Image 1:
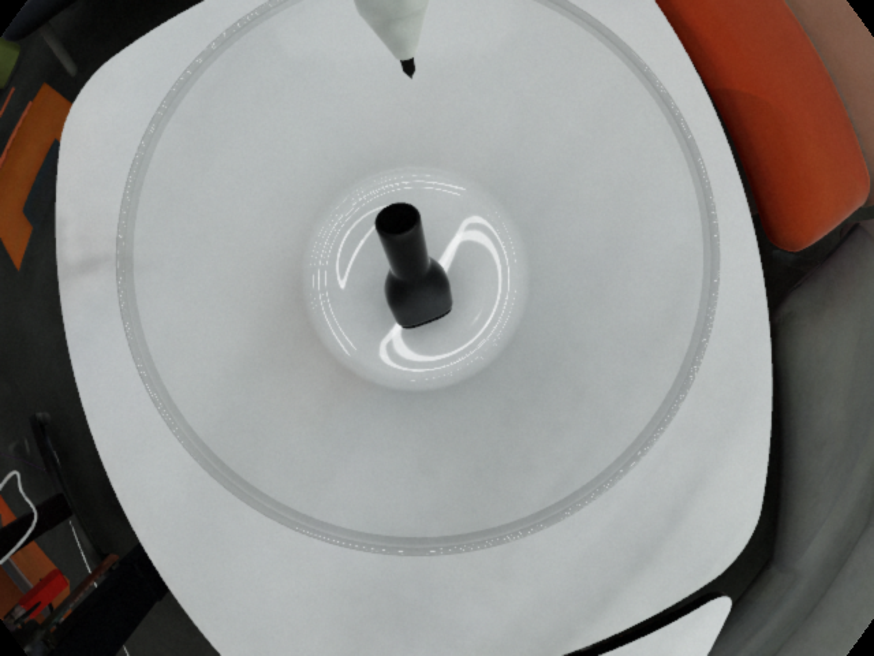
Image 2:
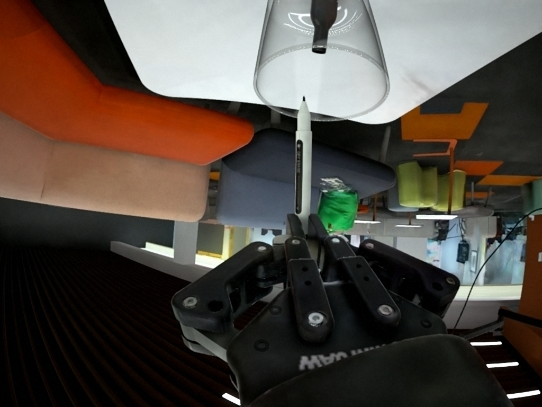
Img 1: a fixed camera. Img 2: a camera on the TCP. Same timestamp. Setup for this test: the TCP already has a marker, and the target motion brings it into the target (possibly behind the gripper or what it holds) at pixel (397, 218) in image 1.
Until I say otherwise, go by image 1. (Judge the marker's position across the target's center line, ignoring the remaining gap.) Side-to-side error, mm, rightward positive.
8.0 mm

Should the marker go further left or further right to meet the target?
left

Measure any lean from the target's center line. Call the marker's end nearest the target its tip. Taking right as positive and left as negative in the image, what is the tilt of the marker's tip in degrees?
3°

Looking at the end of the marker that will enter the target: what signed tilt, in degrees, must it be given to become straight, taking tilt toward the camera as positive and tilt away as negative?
14°

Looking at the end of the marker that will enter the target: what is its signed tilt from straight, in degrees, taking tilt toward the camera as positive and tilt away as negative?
-14°

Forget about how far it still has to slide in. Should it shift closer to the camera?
No

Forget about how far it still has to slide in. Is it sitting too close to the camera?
Yes
